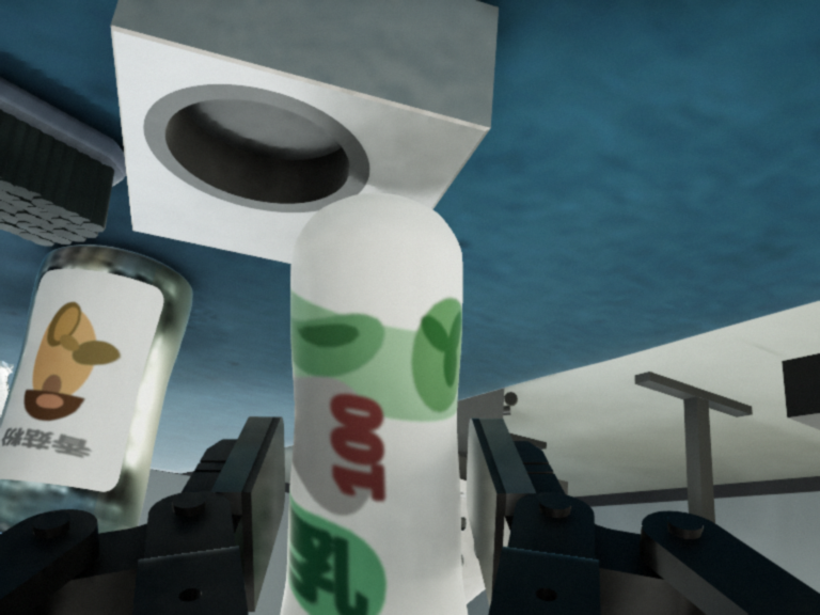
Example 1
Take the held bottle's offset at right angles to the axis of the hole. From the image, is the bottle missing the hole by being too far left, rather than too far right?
No

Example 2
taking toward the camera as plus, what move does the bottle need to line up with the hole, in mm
-5.9 mm

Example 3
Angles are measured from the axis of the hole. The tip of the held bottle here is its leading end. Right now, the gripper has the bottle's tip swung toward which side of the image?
Left

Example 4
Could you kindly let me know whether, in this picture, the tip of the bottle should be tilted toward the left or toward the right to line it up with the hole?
The tip should be tilted toward the right.

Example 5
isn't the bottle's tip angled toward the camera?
yes
